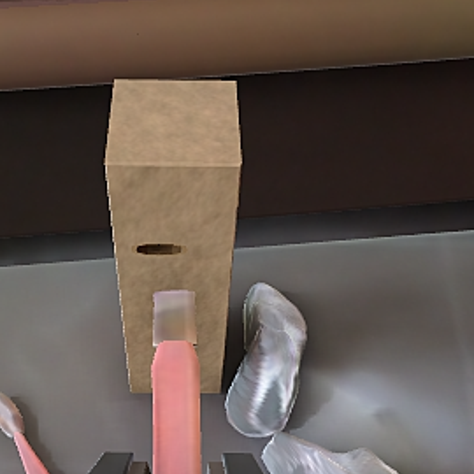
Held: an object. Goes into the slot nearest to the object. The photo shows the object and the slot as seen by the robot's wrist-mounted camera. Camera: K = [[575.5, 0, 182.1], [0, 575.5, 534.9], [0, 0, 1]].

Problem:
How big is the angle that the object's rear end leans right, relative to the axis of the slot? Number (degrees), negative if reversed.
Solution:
1.2
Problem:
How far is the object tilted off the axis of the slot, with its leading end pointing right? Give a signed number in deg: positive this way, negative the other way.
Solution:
-1.2
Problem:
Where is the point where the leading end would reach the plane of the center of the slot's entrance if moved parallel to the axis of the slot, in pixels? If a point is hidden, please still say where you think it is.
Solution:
[175, 256]
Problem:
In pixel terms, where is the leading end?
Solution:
[174, 293]
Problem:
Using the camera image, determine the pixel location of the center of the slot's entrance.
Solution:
[159, 249]
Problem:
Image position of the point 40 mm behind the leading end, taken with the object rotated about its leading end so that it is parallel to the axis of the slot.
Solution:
[171, 452]
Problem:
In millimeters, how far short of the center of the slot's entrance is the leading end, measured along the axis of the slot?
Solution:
11.4 mm
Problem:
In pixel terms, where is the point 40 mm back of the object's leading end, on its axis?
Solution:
[176, 452]
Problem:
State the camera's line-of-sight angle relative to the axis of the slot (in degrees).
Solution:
36.2°
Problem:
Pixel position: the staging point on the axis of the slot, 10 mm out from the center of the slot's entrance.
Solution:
[158, 281]
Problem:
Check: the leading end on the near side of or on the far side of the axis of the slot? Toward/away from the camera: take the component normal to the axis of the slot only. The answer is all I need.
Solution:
far side
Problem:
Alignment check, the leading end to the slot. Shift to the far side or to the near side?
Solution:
near side
